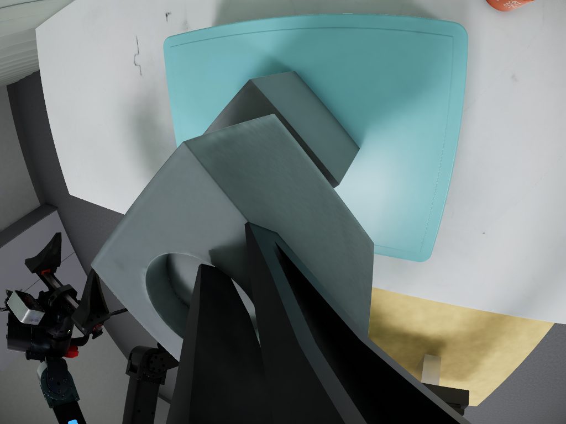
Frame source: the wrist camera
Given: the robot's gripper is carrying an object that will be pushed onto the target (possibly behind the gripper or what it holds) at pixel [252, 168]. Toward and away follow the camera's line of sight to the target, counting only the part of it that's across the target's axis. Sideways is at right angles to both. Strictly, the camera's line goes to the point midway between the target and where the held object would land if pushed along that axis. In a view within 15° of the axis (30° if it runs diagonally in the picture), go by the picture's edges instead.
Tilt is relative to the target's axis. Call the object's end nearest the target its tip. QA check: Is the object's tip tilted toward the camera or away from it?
The tip is tilted 9.4° away from the camera.
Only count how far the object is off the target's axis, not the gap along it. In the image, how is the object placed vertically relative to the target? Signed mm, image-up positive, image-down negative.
-32 mm
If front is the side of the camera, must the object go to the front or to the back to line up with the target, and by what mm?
To the back, 10 mm.
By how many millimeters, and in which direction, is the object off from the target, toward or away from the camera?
10 mm toward the camera
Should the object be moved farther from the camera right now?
Yes
